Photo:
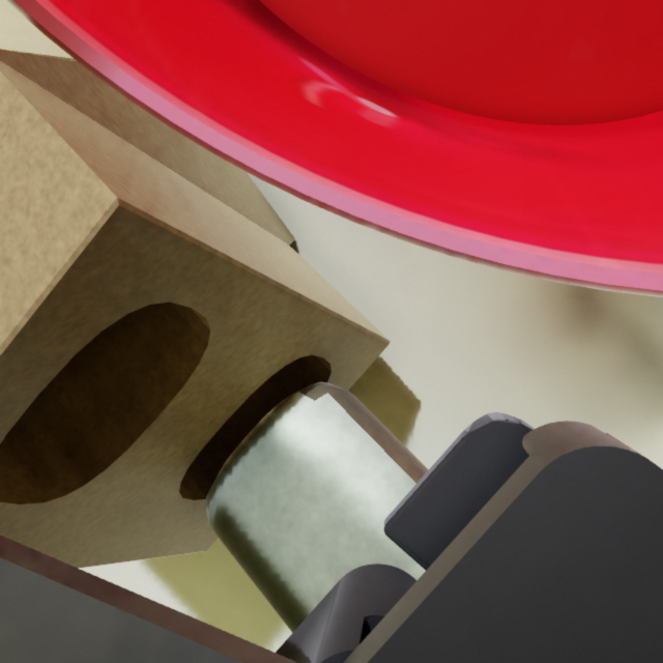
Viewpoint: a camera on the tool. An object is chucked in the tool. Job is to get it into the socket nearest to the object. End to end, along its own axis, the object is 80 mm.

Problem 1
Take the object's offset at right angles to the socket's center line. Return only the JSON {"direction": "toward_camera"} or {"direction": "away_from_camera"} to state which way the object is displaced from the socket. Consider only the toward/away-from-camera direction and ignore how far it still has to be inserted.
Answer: {"direction": "away_from_camera"}
